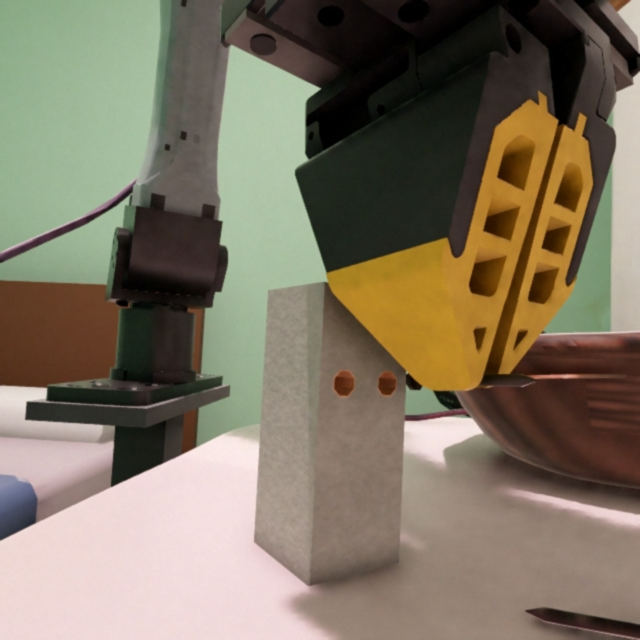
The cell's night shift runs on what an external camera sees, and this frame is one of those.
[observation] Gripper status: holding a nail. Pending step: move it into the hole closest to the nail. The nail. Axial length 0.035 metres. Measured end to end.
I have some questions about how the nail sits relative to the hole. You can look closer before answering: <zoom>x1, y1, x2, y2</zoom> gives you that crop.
<zoom>340, 320, 520, 500</zoom>
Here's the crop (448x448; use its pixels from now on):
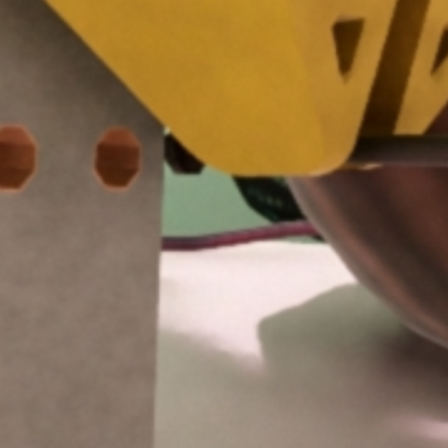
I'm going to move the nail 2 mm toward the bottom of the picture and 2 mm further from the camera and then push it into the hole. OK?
Not yet. That move goes the wrong way. Tilt the nail's back end 5° toward the bottom of the picture and 5° nearer to the camera, pivoting on its leading end. Shift the nail 2 mm toward the bottom of the picture and 2 mm nearer to the camera. Then guide it straight in.
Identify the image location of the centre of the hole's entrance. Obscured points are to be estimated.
(117, 158)
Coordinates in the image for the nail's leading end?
(181, 148)
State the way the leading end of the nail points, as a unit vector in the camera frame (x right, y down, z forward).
[-0.63, 0.09, 0.77]
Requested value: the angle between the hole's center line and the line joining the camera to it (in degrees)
42°
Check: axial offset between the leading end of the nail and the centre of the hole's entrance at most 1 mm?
No
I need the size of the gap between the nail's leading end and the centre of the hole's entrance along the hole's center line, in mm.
7 mm
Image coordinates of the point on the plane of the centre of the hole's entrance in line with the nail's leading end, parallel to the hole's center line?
(135, 143)
